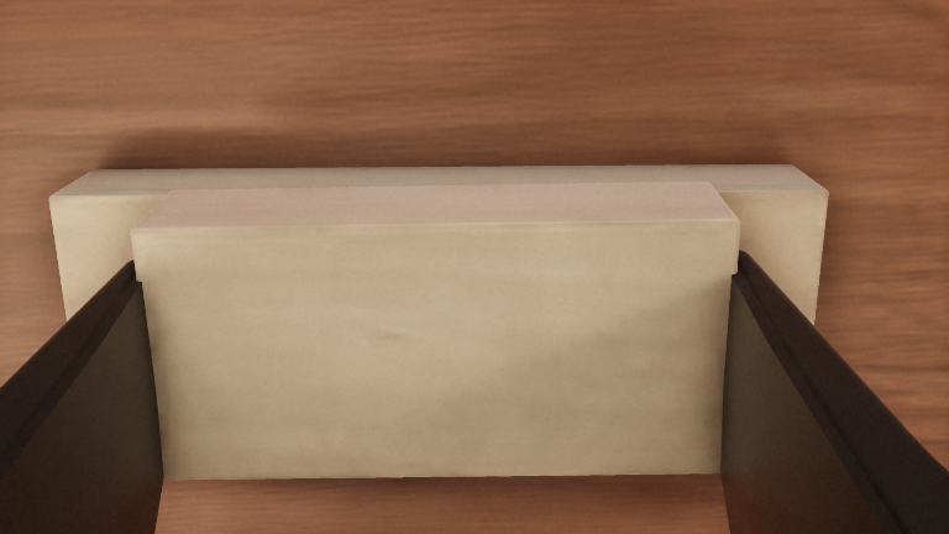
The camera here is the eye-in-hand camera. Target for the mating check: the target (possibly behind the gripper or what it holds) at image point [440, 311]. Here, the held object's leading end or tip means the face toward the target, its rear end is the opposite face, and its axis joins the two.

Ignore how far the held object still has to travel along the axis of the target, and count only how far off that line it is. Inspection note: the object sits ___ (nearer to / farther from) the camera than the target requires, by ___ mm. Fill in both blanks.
Nearer to, 2 mm

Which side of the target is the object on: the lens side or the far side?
the lens side

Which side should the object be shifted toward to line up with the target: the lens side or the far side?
the far side
